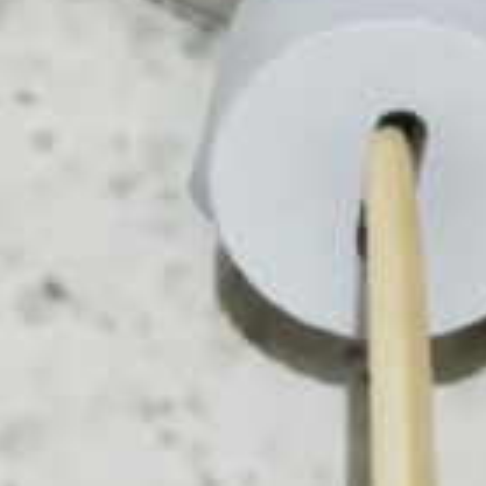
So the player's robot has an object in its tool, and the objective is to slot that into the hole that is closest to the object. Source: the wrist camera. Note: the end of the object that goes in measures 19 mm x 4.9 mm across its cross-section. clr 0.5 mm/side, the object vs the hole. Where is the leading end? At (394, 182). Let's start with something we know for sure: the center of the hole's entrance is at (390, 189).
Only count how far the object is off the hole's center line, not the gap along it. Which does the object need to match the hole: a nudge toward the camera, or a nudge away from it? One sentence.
It needs a nudge away from the camera.
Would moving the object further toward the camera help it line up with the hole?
No
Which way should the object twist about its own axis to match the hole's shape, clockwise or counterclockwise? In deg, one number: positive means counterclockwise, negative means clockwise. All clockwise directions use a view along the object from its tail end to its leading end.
-16
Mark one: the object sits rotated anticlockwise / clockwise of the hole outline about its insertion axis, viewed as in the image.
anticlockwise
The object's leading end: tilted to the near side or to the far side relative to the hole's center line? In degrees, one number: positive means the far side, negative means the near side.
0
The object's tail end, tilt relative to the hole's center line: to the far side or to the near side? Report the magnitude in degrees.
0°
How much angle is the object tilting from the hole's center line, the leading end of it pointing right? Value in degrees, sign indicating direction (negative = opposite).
0
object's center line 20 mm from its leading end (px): (394, 276)
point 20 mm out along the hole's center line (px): (390, 282)
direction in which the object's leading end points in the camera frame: [0.02, -0.58, 0.82]
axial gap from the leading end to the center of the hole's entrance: 2.9 mm
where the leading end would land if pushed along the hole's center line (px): (394, 169)
